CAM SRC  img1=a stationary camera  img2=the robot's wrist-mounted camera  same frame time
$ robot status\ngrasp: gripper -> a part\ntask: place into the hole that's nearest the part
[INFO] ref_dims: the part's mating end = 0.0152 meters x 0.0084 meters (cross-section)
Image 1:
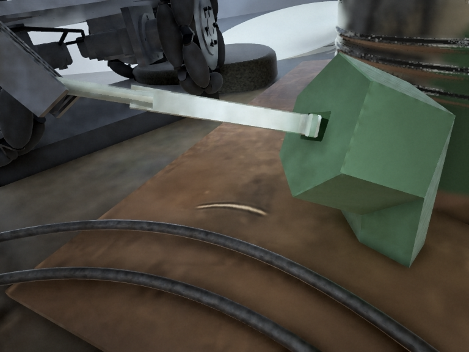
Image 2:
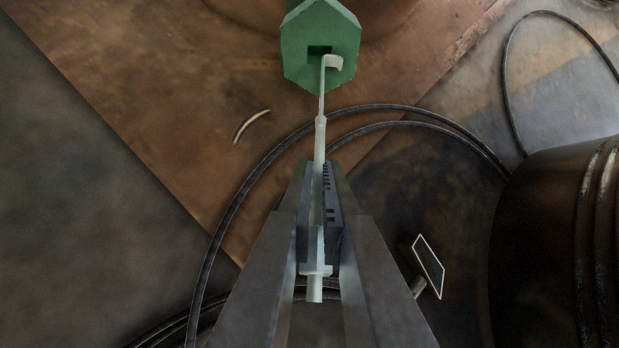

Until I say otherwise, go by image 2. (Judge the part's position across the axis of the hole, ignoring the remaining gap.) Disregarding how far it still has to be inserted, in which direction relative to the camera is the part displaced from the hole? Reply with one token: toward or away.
away

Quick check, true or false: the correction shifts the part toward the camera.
True

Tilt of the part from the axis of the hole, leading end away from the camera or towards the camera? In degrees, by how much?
Towards, 8.6°

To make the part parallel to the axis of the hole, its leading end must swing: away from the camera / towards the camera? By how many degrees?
Away, 8.6°

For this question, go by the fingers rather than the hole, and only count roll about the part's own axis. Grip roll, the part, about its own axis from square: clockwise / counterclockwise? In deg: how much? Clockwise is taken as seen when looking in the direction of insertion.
Clockwise, 3.1°

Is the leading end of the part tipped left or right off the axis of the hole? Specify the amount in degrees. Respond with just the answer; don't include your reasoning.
Right, 1.8°

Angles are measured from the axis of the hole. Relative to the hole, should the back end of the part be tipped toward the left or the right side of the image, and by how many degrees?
Toward the right side, 1.8 degrees

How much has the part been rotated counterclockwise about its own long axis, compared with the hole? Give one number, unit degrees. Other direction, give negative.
-3.3
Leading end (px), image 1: [315, 126]
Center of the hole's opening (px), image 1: [314, 126]
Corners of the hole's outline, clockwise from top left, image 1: [308, 112], [331, 111], [321, 141], [299, 139]
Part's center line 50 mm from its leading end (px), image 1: [190, 106]
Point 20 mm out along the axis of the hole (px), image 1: [273, 112]
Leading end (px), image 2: [331, 59]
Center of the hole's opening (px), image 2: [319, 55]
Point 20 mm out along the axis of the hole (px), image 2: [319, 66]
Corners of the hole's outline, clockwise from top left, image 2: [306, 45], [333, 45], [331, 64], [306, 64]
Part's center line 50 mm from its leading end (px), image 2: [332, 104]
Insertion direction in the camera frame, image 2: [0.04, -0.76, 0.65]
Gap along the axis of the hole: 4.6 mm
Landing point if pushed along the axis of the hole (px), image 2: [331, 57]
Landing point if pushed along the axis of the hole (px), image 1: [324, 129]
